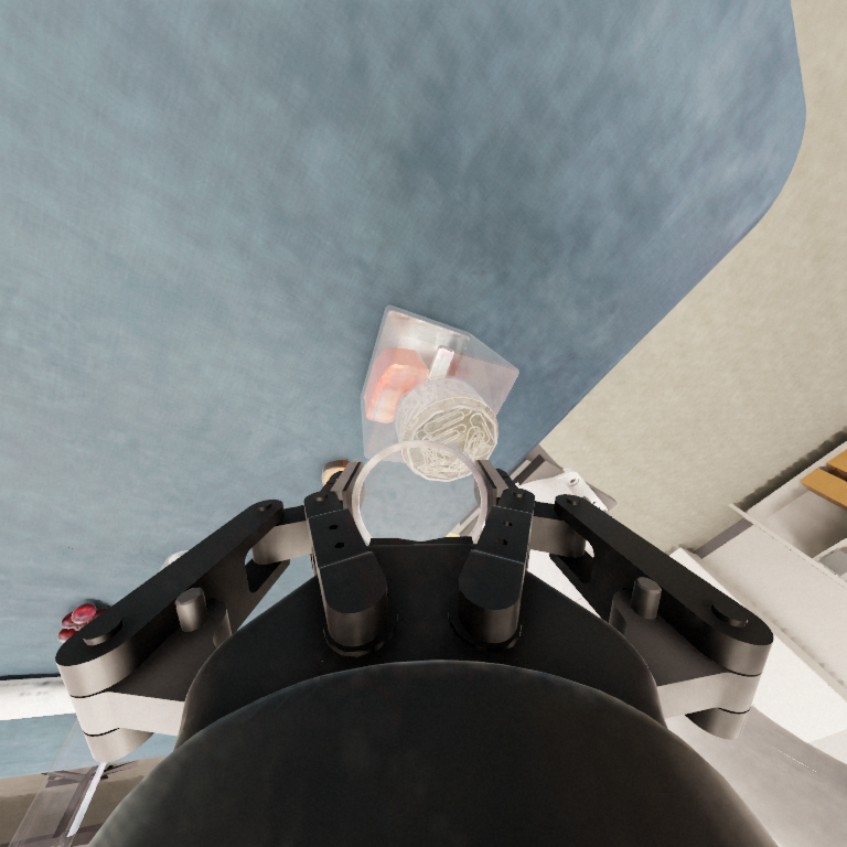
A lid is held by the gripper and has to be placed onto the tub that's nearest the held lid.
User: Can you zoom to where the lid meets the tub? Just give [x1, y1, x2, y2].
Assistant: [220, 330, 510, 620]
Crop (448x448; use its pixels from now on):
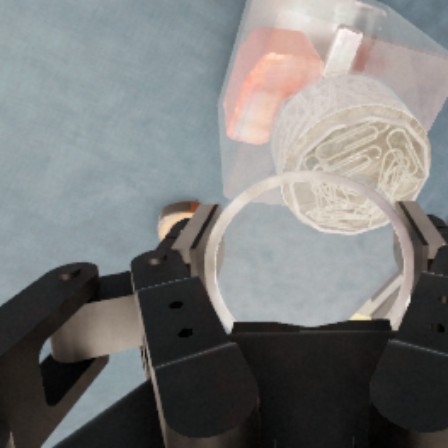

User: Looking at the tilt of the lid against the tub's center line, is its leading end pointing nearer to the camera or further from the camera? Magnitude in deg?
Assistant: 23° further

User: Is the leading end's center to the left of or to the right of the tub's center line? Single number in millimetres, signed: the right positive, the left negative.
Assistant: -25.6

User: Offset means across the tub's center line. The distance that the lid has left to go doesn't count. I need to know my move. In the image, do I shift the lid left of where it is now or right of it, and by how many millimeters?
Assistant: Right of it, 25.6 mm

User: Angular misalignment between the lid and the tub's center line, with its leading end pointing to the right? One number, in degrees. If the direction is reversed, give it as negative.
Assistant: 4

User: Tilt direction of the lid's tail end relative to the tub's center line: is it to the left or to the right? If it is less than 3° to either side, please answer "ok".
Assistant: left
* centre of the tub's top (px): (361, 181)
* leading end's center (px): (309, 253)
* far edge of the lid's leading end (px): (340, 333)
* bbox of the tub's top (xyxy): [290, 117, 429, 234]
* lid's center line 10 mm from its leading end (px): (309, 269)
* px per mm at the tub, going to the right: 2.7
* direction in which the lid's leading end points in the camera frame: [-0.02, -0.22, 0.98]
